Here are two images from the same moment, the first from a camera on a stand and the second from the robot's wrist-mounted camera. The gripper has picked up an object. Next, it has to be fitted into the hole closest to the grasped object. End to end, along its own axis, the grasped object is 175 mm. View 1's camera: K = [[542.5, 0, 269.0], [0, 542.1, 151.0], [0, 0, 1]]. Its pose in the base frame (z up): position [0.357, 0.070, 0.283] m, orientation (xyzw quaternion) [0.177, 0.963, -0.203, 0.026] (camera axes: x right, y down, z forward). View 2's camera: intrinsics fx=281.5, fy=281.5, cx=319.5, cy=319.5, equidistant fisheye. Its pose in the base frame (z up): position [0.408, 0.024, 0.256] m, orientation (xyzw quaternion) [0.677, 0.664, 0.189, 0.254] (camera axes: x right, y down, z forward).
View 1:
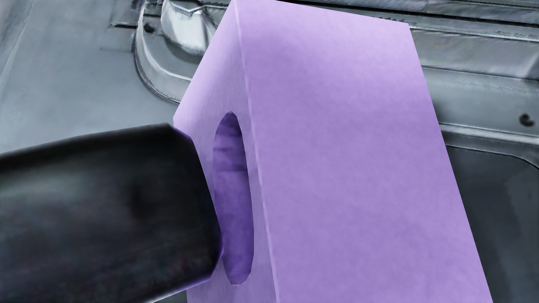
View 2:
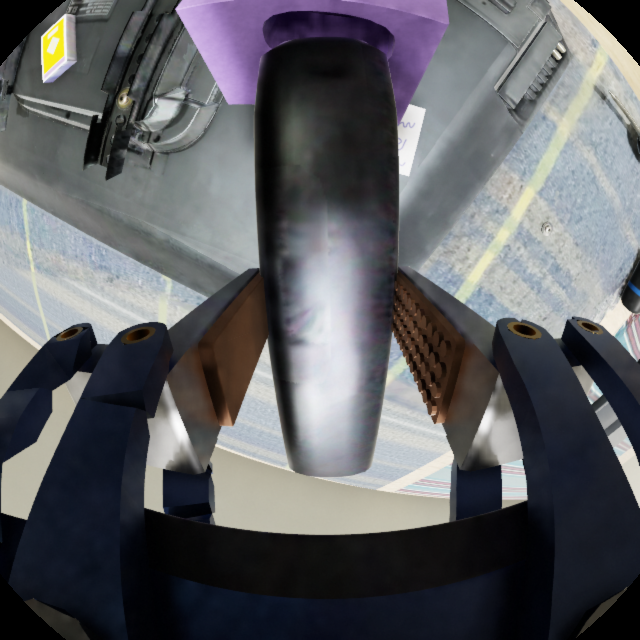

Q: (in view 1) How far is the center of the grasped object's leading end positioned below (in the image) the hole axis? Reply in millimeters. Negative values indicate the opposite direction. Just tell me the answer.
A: -0.2
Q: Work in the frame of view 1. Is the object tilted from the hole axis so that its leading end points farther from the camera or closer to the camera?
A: Closer
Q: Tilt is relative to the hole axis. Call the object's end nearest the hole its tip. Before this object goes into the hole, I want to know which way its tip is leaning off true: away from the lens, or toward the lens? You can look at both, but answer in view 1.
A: Toward the lens
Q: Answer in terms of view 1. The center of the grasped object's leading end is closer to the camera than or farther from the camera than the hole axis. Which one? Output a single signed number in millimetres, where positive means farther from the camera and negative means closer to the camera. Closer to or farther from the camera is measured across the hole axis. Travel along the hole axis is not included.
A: 0.3
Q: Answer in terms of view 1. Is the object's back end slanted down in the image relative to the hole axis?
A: Yes
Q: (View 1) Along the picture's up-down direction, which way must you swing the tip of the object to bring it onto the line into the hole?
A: Downward
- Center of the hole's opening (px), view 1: (231, 195)
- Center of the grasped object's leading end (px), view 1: (205, 194)
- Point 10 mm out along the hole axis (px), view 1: (194, 195)
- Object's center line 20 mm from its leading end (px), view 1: (128, 215)
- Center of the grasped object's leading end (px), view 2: (323, 49)
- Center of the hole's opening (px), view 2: (327, 38)
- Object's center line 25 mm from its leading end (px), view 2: (325, 109)
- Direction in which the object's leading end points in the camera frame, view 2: [-0.02, -0.93, -0.37]
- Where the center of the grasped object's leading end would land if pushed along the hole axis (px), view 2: (326, 38)
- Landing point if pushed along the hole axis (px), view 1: (230, 195)
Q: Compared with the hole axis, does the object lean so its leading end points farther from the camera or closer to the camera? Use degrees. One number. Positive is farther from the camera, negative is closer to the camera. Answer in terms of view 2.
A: -13
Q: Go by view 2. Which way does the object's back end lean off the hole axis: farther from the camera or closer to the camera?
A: Farther
